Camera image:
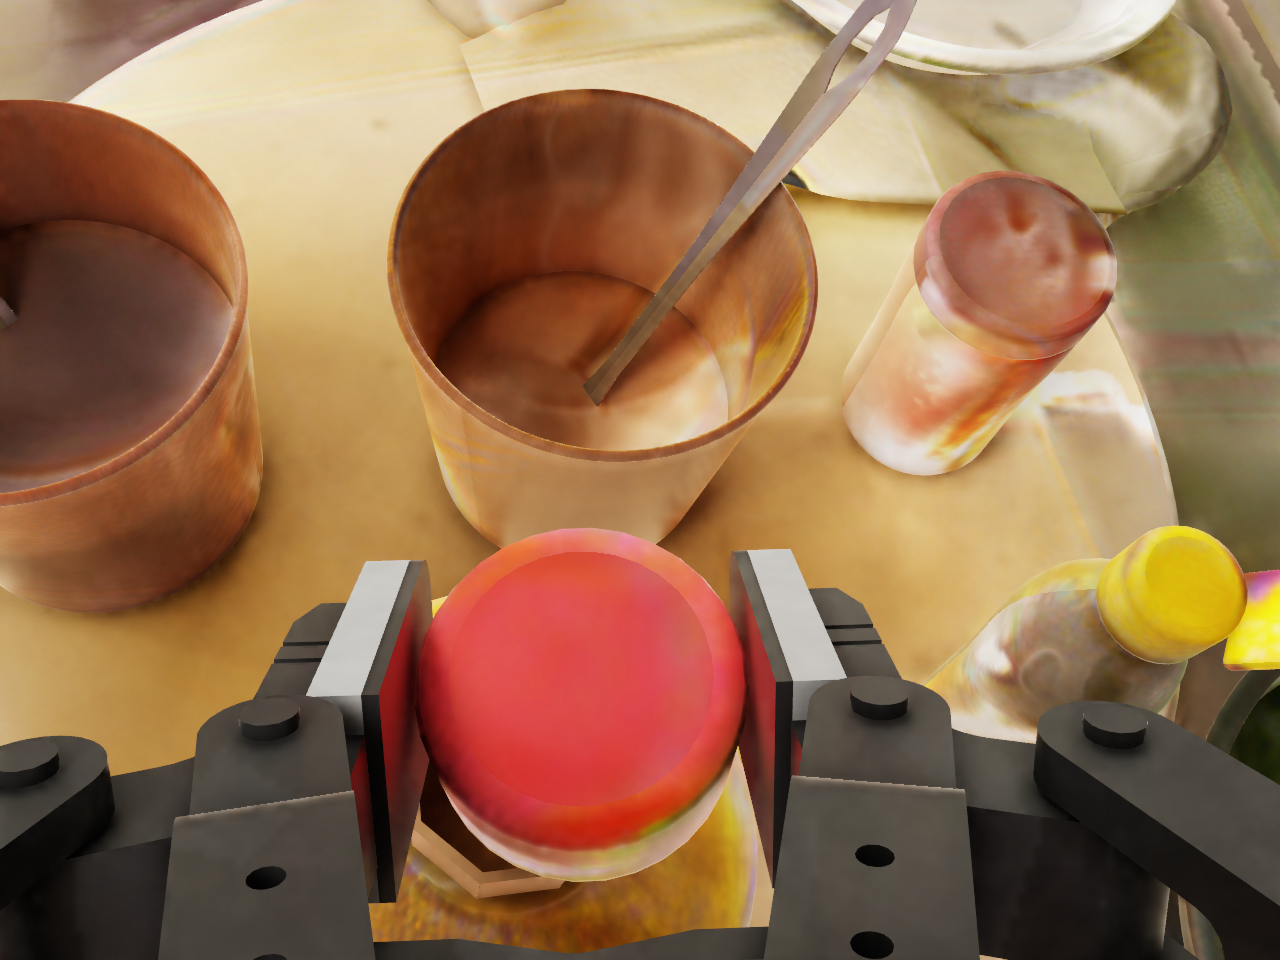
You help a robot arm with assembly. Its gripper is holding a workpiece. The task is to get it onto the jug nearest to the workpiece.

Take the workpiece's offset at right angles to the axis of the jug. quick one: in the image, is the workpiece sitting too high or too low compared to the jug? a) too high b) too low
a
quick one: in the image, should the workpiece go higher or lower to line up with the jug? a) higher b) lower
b
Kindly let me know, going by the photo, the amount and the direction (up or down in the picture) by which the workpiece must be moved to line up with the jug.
Down, 0.7 mm
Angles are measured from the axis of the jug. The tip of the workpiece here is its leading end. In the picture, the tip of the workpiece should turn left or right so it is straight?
left
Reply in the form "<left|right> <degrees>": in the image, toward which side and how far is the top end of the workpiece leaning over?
left 6.2
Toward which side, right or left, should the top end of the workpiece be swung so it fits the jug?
right
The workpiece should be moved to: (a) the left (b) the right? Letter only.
a
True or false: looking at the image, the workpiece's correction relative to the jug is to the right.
False
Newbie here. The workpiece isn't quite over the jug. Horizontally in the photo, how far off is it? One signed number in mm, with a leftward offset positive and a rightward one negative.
-7.6 mm
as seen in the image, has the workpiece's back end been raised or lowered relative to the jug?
it's been raised.
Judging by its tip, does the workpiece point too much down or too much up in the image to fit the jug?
down
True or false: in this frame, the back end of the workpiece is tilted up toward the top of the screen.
True
